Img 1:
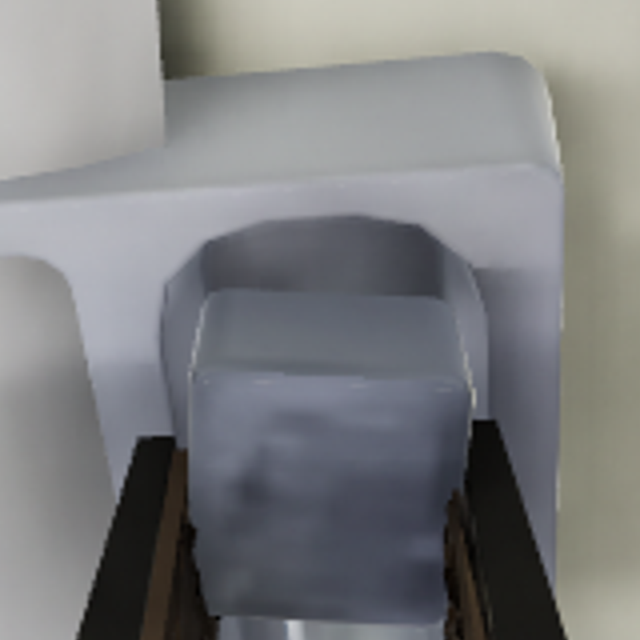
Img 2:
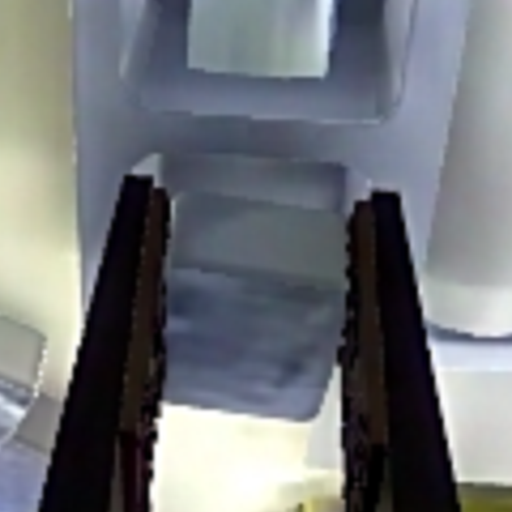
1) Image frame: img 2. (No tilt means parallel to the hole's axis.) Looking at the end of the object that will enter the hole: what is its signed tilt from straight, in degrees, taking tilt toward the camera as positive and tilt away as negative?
3°

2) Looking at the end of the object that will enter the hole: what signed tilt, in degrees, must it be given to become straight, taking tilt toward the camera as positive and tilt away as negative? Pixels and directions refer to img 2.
-3°

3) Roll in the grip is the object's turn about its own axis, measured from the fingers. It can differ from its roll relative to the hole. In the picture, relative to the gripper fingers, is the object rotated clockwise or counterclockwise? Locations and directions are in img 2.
It's rotated clockwise.

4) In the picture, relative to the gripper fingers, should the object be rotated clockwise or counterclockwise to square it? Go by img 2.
It should be rotated counterclockwise.

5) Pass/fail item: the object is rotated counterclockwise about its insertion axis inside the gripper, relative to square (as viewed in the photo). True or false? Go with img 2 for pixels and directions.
False
